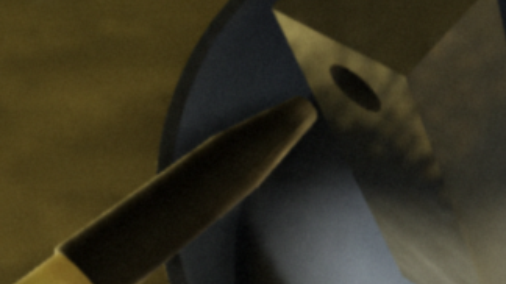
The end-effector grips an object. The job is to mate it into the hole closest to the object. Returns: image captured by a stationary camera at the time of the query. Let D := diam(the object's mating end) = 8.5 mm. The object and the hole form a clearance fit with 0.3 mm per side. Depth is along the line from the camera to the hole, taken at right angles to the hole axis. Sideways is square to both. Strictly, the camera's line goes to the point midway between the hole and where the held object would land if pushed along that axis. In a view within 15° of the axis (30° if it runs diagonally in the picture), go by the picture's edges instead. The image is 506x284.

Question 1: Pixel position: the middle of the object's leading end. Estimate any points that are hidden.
(307, 106)
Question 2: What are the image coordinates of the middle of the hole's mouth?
(355, 88)
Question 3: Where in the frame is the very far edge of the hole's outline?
(347, 96)
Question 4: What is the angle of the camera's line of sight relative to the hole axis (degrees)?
70°
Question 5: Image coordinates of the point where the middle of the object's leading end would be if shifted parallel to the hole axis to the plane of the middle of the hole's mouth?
(343, 70)
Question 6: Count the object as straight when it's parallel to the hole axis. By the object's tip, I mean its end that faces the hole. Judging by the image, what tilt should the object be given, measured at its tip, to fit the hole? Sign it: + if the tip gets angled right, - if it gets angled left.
-7°
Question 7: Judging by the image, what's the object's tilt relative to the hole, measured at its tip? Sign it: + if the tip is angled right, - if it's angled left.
7°
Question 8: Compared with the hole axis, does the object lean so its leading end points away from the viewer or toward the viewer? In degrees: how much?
Away, 5°
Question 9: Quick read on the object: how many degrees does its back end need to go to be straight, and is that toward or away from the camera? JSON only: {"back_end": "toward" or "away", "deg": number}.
{"back_end": "away", "deg": 5}
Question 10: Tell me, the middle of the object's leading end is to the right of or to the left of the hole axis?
Left
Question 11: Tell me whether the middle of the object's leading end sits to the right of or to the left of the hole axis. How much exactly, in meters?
Left, 0.003 m
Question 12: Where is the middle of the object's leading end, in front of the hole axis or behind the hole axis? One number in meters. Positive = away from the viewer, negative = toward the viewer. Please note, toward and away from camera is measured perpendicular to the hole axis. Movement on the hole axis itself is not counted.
-0.002
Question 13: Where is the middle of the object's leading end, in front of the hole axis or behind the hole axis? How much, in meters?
In front, 0.002 m
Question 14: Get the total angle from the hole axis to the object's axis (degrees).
9°
